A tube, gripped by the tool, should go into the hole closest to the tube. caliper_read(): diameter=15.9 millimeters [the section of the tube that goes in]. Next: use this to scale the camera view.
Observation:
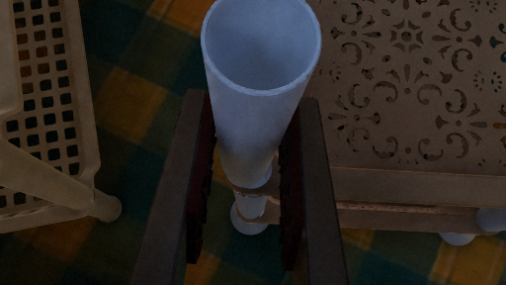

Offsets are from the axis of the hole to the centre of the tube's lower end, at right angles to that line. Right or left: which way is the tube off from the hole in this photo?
It's off to the left.

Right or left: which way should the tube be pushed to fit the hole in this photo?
It should be pushed to the right.

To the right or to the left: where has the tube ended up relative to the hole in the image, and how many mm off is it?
To the left, 2.6 mm
